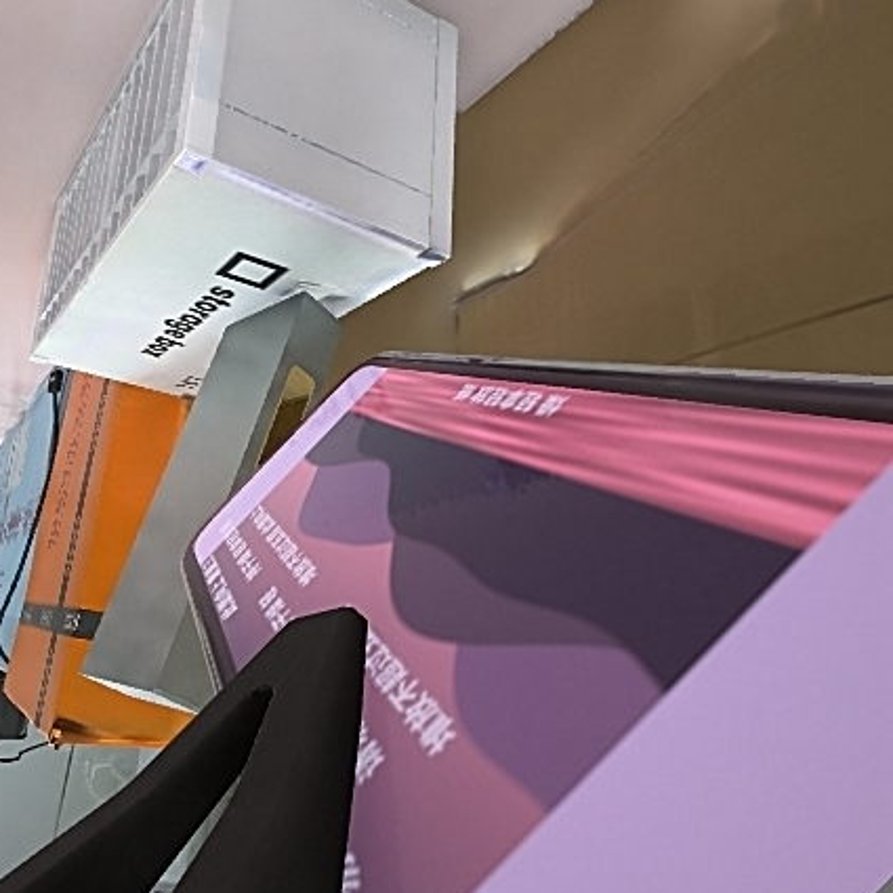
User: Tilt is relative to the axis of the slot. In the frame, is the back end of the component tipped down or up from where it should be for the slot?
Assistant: down

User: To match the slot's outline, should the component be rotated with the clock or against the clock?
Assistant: against

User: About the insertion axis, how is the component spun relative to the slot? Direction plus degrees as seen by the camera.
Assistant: CW 12°

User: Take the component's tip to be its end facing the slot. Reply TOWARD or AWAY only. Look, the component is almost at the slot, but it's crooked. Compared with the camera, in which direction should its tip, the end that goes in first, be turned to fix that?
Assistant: TOWARD

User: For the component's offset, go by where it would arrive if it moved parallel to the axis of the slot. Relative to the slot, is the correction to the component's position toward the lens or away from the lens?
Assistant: Away from the lens

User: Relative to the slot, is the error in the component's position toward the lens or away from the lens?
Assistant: Toward the lens

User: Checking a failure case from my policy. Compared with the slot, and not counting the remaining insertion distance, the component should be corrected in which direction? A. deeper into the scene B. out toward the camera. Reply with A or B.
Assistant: A
